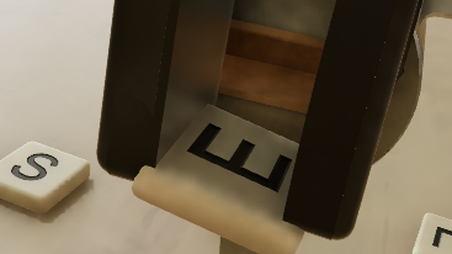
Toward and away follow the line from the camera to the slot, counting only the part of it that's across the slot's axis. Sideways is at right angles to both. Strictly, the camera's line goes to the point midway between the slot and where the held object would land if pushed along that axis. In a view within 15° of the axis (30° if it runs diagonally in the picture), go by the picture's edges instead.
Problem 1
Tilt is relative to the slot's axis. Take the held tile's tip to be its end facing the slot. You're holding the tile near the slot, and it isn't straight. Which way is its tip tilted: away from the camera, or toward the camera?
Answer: away

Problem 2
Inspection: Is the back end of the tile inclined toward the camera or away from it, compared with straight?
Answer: The back end is inclined 4° toward the camera.

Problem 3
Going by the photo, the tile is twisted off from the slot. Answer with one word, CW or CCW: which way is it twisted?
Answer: CW

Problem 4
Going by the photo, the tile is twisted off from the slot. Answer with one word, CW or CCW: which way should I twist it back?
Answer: CCW

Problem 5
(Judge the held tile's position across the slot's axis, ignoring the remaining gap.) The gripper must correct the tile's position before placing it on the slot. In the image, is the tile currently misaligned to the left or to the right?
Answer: To the right

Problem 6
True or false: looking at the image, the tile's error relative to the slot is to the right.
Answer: True

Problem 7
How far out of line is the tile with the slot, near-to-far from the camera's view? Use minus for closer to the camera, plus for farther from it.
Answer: +3.4 mm

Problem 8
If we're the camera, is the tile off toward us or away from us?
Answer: away from us

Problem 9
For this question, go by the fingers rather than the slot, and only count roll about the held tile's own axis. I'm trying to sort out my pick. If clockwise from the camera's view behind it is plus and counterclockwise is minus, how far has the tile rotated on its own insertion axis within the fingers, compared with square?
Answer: 9°
